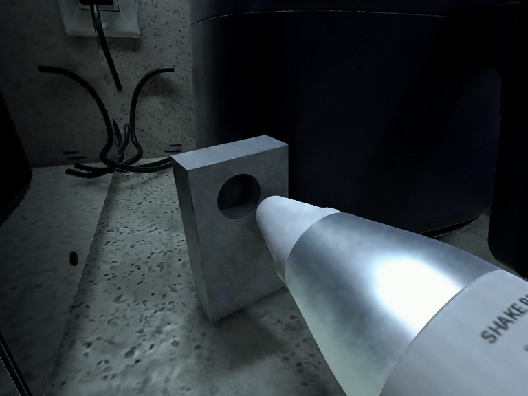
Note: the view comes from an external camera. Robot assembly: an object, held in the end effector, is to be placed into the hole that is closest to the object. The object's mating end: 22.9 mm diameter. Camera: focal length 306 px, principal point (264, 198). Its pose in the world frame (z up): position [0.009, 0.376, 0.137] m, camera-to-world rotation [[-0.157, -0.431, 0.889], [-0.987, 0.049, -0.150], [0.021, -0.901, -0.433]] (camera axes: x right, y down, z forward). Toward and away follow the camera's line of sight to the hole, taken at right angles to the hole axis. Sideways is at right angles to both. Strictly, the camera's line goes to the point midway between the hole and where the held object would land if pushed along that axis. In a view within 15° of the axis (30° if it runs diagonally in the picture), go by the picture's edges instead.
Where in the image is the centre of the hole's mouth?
(239, 197)

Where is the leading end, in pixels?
(269, 210)

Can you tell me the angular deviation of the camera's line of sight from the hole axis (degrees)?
38°

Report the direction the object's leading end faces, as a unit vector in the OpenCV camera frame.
[-0.48, -0.38, 0.79]

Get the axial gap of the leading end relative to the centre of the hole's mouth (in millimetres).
5.8 mm

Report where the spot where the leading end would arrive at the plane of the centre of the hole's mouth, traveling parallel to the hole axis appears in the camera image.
(263, 205)

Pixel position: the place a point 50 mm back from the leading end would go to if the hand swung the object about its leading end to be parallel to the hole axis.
(342, 263)

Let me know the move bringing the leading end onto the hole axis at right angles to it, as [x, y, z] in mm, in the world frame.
[-5.5, 12.4, 8.3]

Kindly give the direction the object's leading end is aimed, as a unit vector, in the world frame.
[0.94, 0.34, -0.01]

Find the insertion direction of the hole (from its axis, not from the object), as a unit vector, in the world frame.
[0.91, 0.40, 0.00]

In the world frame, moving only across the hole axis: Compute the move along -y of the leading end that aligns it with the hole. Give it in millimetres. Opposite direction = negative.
-12.4

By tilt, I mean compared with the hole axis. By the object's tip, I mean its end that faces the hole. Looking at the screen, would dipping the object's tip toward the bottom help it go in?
Yes

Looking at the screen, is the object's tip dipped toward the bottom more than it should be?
No

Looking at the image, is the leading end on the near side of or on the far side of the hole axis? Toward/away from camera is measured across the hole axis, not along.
far side

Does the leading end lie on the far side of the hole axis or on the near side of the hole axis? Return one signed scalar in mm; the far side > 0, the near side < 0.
15.5

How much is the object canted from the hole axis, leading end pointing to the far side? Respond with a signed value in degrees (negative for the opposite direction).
3

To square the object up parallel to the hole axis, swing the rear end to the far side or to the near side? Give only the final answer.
far side
